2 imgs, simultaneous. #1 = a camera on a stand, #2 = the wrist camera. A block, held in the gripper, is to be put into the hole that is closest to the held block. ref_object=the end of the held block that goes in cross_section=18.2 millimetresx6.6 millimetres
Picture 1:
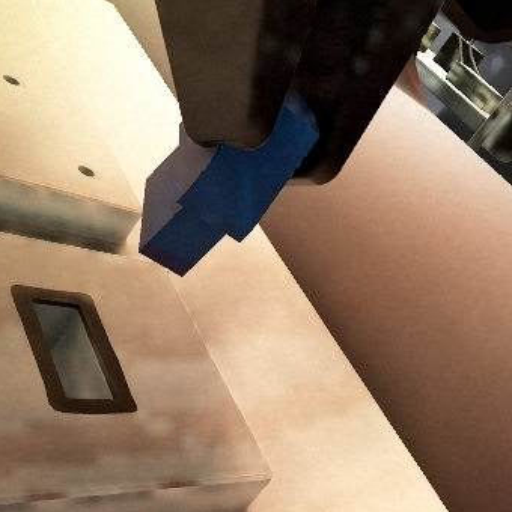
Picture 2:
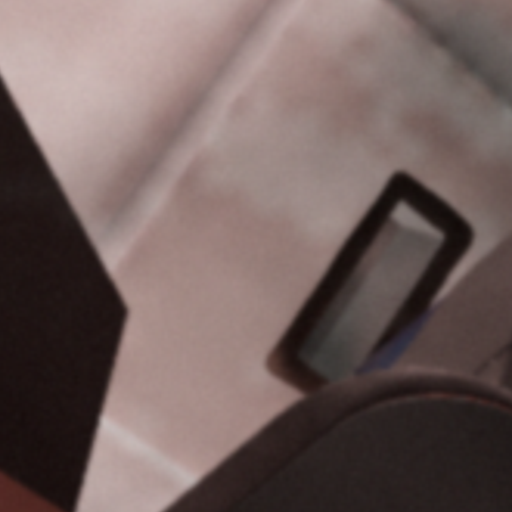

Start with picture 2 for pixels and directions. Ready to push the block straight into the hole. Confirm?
Not yet. Swing the block's back end 8.1° down in the image and 4.1° away from the camera, pivoting on its leading end. Turn it 20.9° counterclockwise, as seen from its back end. Move the block 1.7 mm up in the image and 3.5 mm away from the camera. Then slide it straight in.

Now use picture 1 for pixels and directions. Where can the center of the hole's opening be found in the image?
[73, 347]

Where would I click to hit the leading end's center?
[163, 225]

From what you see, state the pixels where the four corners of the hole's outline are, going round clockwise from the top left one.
[30, 297], [80, 304], [119, 399], [66, 398]

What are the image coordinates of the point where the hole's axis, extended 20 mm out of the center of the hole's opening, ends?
[144, 242]

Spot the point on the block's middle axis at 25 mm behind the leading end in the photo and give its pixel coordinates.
[286, 101]

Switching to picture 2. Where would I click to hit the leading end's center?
[445, 339]

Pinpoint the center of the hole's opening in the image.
[374, 296]

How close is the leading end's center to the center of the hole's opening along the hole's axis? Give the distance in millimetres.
21.7 mm

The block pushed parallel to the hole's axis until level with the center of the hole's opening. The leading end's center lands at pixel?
[340, 301]

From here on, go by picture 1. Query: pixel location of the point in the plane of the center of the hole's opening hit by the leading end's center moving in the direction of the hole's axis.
[88, 336]

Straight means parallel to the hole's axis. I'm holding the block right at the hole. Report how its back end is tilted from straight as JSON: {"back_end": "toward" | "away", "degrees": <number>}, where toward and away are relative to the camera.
{"back_end": "toward", "degrees": 1.7}

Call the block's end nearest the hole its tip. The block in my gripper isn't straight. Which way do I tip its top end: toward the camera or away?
Away from the camera.
